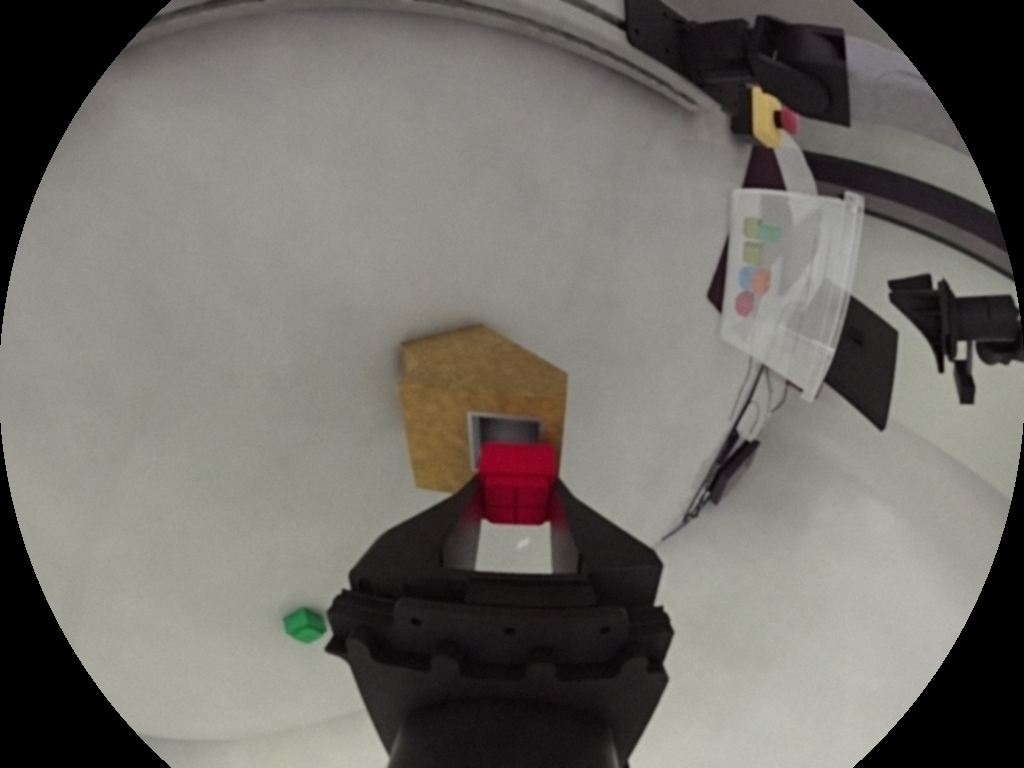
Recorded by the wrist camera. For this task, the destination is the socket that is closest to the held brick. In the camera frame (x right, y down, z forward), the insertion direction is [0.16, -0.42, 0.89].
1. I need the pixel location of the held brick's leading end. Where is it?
(518, 469)

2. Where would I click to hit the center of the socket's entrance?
(505, 446)

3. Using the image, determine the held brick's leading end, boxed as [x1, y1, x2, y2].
[483, 442, 553, 493]

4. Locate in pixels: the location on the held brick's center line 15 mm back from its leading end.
(516, 492)

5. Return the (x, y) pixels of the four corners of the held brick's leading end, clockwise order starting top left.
(483, 442), (553, 444), (549, 493), (486, 491)

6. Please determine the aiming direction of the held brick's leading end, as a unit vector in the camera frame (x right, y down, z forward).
[0.06, -0.48, 0.88]

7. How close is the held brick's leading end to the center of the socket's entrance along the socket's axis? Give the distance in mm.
10 mm

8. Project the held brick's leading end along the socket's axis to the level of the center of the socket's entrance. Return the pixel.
(521, 457)

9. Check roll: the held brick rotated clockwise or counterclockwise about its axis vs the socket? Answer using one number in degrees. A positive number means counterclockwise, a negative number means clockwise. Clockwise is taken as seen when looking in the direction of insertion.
0

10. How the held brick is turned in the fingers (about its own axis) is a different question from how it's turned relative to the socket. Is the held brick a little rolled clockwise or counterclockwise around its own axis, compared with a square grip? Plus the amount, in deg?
0°

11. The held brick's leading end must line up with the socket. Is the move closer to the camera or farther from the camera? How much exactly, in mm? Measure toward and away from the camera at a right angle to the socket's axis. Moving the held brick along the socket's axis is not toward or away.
4 mm closer

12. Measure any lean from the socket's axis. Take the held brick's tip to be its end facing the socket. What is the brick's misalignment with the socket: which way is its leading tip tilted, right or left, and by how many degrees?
Left, 6 degrees

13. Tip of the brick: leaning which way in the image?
Left

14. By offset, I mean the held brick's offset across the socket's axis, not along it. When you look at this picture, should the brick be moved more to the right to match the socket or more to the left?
left

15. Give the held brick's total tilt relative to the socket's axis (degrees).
7
